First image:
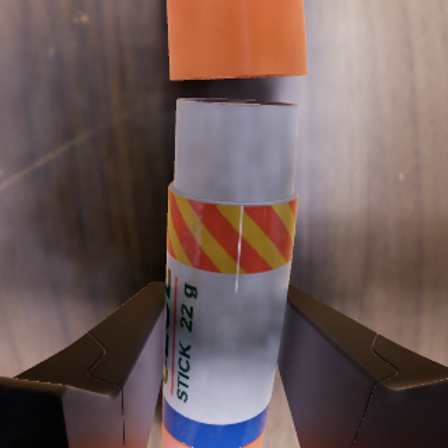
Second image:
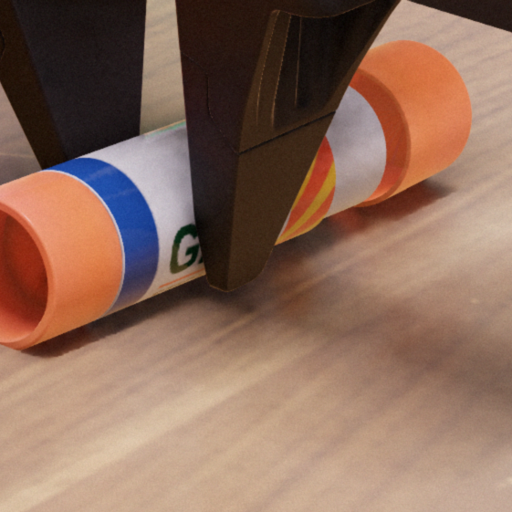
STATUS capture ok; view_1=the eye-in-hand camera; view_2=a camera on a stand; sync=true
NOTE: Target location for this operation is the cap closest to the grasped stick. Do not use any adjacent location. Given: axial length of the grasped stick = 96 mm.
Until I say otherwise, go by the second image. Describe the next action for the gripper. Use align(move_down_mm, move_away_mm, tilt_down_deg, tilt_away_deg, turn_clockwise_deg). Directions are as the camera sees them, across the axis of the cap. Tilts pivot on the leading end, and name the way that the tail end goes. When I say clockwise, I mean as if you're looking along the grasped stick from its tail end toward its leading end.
align(0.1, -0.4, 2, -4, 0)
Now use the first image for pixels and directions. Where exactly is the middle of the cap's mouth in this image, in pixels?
(239, 77)
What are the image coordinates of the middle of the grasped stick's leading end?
(238, 101)
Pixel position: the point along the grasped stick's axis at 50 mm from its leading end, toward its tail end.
(223, 324)
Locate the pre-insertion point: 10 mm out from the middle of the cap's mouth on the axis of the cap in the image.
(241, 127)
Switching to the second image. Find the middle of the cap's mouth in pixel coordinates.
(348, 136)
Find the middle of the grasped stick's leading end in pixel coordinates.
(332, 143)
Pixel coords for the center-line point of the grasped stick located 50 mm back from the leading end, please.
(166, 207)
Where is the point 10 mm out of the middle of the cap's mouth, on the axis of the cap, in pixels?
(320, 149)
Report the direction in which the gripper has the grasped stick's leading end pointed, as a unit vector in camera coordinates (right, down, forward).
[0.56, -0.27, 0.78]
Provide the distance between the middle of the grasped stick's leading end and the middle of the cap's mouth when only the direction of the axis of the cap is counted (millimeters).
5 mm
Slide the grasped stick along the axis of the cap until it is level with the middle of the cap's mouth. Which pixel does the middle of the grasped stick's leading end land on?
(346, 137)
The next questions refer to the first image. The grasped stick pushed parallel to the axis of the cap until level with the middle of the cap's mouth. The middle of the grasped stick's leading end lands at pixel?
(236, 77)
